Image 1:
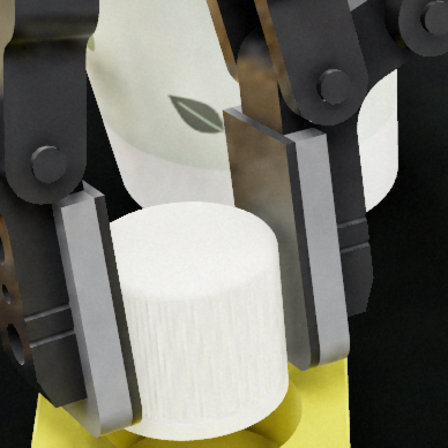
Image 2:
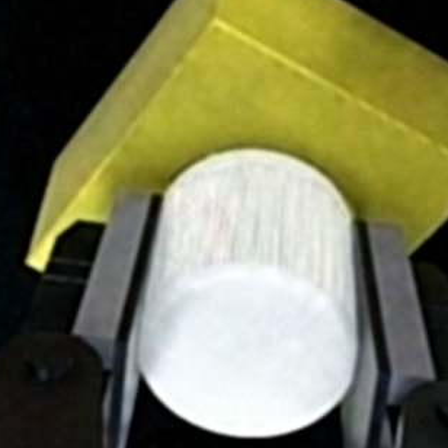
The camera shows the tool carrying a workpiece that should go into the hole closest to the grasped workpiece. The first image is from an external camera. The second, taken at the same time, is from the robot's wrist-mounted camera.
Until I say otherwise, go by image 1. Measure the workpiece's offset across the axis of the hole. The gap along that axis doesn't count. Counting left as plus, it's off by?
1 mm
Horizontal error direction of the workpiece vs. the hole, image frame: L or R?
L
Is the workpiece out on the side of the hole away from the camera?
Yes
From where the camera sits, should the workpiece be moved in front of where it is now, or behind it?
in front
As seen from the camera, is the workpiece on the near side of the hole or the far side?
far
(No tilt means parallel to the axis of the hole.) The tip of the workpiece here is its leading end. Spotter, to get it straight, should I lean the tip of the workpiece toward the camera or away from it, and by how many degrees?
Away from the camera, 4.7°
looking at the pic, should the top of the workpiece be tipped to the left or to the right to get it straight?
right
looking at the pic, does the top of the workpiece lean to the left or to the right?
left
